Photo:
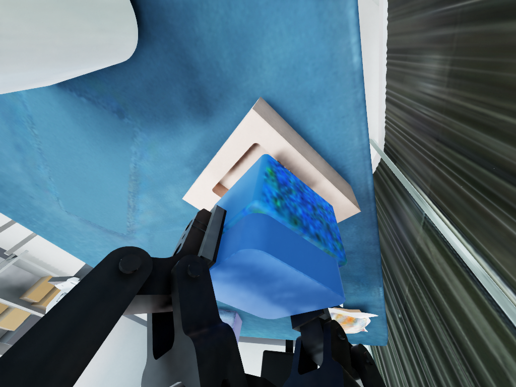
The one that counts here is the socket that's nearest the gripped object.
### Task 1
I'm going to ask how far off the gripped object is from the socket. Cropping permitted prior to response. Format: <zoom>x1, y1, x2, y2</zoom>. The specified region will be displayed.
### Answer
<zoom>160, 40, 470, 350</zoom>
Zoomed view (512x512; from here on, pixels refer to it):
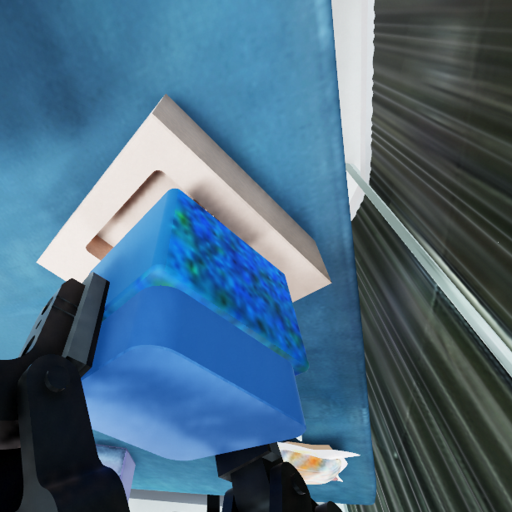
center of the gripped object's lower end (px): [182, 275]
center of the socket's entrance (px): [165, 251]
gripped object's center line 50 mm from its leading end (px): [171, 383]
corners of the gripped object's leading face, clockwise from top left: [173, 183], [288, 277], [187, 335], [86, 274]
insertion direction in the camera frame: [0.16, -0.62, 0.77]
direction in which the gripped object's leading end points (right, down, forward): [0.12, -0.65, 0.75]
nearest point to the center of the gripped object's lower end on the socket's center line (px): [158, 281]
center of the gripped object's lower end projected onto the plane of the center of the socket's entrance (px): [186, 245]

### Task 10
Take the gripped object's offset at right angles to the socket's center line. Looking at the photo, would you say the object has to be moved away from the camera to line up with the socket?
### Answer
Yes

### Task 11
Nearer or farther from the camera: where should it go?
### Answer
farther

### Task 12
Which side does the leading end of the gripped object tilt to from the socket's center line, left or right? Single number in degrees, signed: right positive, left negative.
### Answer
-2

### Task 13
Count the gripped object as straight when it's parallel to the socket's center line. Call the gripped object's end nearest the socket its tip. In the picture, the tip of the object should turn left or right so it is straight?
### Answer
right

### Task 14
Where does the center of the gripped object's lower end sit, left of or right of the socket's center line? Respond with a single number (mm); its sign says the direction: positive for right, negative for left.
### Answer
10.1

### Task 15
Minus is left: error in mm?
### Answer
10.1 mm

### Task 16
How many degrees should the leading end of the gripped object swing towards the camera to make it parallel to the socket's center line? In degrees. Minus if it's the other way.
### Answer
-1

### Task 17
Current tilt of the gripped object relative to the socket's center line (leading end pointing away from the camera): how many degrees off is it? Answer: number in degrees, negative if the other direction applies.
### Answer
-1

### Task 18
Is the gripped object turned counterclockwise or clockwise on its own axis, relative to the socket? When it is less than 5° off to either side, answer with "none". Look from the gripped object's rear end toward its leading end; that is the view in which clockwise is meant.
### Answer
none

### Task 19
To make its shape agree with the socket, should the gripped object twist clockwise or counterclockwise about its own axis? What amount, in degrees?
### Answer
clockwise, 1°
